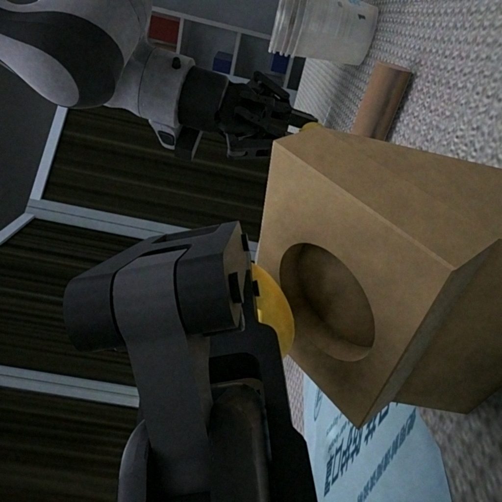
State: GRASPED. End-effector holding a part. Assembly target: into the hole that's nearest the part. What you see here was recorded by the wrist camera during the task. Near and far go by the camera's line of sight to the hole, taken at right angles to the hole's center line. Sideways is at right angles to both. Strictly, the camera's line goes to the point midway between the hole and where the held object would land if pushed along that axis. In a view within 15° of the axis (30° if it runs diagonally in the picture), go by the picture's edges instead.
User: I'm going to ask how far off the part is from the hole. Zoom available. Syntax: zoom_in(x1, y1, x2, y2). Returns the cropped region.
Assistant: zoom_in(140, 120, 450, 430)
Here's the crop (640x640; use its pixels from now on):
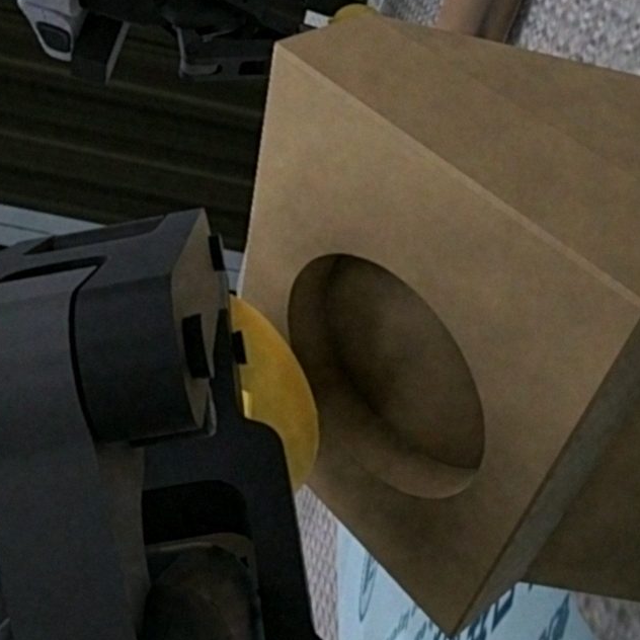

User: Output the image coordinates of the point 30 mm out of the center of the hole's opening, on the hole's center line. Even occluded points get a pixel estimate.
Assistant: [245, 457]

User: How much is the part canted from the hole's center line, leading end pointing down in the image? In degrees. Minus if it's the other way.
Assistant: -0.3

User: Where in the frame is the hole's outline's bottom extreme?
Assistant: [448, 496]

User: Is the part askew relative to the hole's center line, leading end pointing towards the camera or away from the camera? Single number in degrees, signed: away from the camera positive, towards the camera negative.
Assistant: -0.7

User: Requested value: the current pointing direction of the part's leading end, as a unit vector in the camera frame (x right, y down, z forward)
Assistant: [0.79, -0.38, 0.48]

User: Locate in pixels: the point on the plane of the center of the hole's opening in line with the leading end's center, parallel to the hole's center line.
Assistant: [292, 359]

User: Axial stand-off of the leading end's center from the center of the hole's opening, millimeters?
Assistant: 8.3 mm

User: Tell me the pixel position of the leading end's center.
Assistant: [260, 377]

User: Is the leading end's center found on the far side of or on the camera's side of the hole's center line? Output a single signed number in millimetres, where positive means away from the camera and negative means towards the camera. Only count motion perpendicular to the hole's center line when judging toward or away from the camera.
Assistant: 22.1

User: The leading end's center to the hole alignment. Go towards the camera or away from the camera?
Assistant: towards

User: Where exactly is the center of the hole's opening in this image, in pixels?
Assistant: [375, 377]

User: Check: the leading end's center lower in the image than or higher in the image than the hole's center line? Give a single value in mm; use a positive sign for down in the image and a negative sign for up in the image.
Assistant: -11.0

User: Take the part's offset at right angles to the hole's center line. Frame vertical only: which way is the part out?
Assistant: Toward the top
